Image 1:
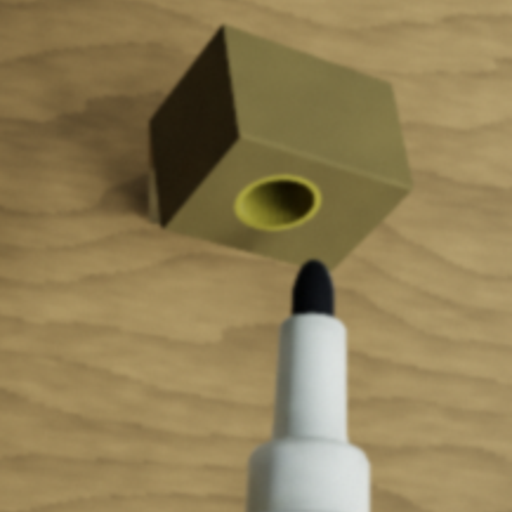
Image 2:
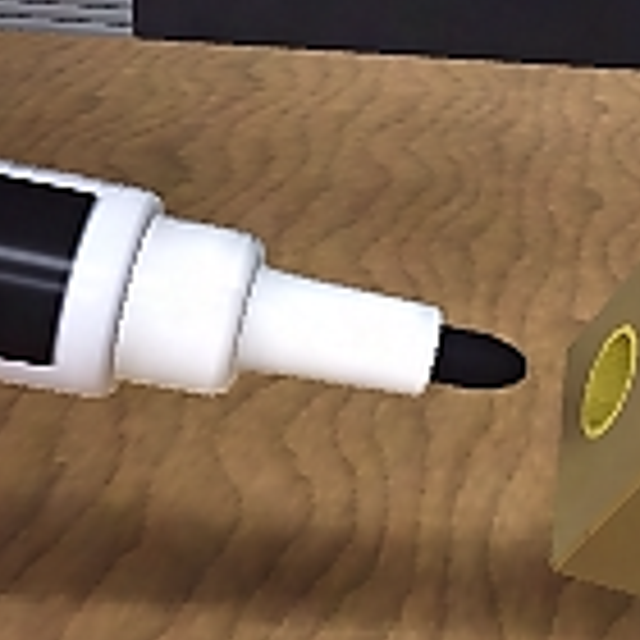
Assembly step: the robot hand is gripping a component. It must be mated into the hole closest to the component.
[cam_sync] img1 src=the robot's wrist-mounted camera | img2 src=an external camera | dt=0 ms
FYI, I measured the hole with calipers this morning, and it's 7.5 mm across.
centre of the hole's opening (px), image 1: (278, 203)
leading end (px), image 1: (314, 260)
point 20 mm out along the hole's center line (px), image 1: (303, 369)
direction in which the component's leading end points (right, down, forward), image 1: [0.02, -0.94, 0.34]
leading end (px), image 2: (527, 370)
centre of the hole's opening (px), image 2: (609, 380)
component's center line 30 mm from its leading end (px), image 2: (99, 288)
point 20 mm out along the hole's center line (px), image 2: (361, 296)
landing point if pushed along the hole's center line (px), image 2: (614, 399)
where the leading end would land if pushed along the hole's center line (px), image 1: (304, 203)
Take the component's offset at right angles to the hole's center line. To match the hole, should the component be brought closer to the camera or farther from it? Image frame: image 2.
Farther
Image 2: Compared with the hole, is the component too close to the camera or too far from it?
Too close
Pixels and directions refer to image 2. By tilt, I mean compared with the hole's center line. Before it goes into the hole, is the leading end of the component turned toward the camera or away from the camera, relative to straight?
toward
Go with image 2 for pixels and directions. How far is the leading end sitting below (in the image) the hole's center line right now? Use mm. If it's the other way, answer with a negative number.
1
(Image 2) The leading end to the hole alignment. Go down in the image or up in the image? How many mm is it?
up, 1 mm
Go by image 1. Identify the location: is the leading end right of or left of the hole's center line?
right
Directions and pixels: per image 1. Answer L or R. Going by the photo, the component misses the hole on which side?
R
